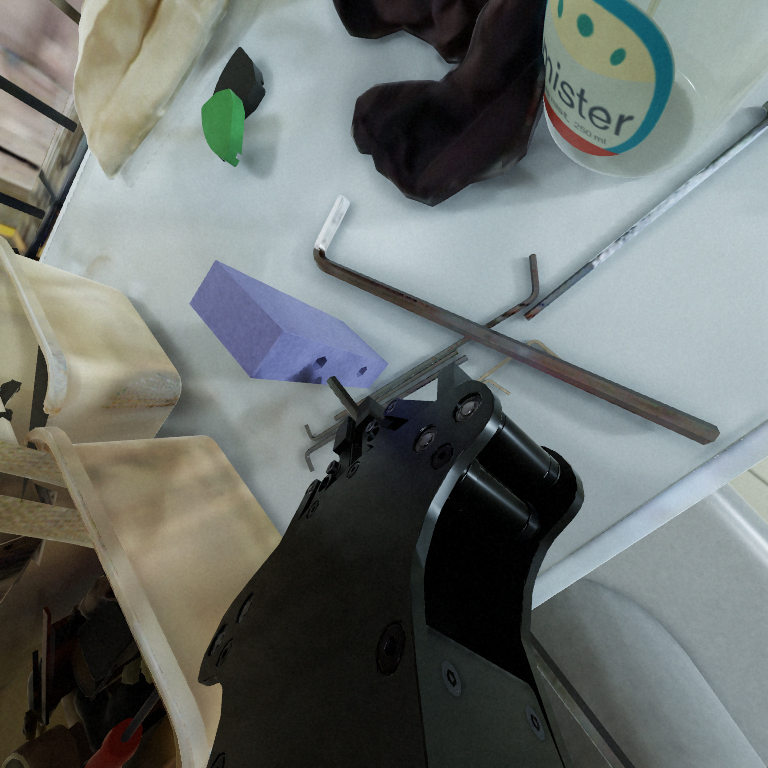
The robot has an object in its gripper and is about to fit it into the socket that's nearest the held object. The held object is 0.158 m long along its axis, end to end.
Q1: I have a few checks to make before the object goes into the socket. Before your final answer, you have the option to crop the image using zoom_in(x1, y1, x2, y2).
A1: zoom_in(280, 320, 380, 420)
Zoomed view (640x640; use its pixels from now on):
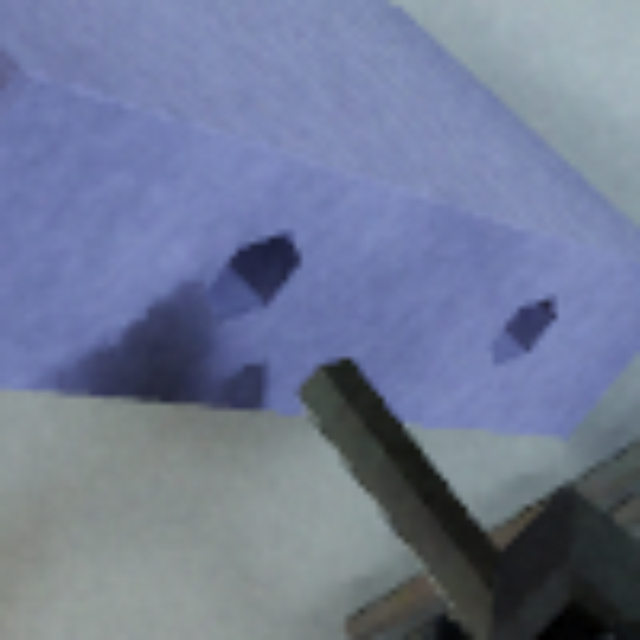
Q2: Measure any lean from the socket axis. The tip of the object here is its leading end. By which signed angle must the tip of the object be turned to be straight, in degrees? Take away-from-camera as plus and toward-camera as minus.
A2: -5°
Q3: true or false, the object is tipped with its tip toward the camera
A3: false
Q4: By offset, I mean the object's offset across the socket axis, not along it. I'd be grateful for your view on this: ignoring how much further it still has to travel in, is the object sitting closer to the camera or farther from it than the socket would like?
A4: farther
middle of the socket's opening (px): (253, 277)
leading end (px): (325, 381)
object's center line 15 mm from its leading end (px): (443, 537)
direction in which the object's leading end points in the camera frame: [-0.59, -0.70, 0.40]
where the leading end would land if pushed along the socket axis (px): (268, 321)
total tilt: 7°
